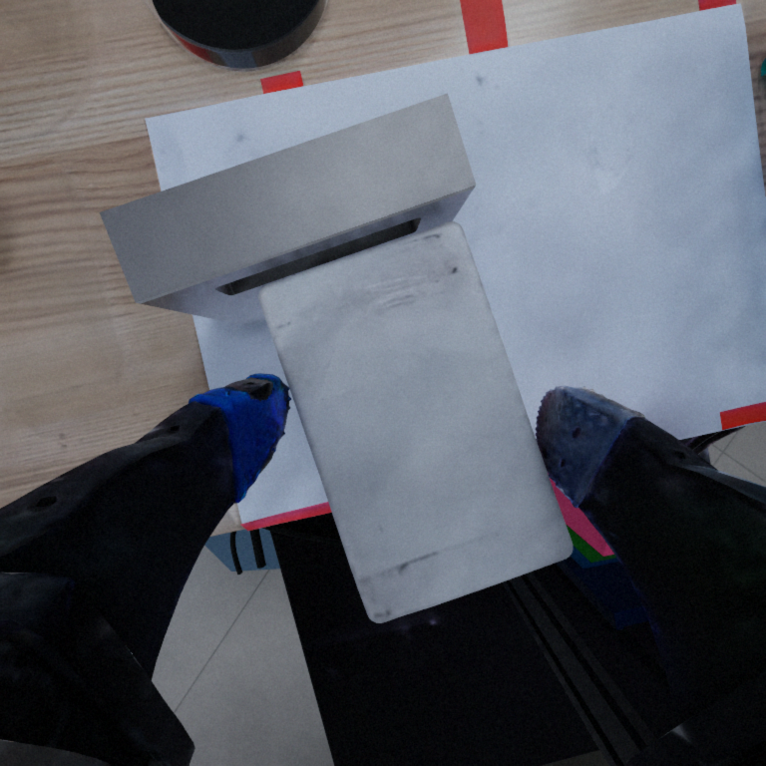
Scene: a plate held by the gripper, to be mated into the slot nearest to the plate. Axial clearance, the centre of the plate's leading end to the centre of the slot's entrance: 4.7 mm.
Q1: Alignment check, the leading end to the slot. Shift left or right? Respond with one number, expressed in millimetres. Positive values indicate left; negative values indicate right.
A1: 10.9
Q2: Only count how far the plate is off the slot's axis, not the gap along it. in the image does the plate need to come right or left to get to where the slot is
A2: left
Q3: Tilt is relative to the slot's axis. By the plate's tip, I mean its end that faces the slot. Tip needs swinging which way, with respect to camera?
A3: Toward the camera.
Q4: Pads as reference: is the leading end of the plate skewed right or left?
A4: Left
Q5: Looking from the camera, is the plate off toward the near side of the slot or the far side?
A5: Near side
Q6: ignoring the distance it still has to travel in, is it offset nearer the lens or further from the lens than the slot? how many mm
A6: nearer the lens, 5.3 mm
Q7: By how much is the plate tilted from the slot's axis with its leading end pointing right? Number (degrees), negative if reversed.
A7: 0
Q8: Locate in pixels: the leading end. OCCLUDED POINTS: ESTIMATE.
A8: [358, 257]
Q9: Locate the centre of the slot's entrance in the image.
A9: [320, 258]
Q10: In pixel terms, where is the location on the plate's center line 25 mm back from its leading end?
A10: [385, 337]
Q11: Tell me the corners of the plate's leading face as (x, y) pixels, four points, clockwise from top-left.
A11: [255, 285], [459, 215], [450, 233], [267, 295]
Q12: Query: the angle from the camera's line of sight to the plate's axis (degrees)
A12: 72
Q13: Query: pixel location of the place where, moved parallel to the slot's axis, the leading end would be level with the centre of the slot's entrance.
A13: [353, 242]
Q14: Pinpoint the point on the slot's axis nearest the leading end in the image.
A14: [325, 273]
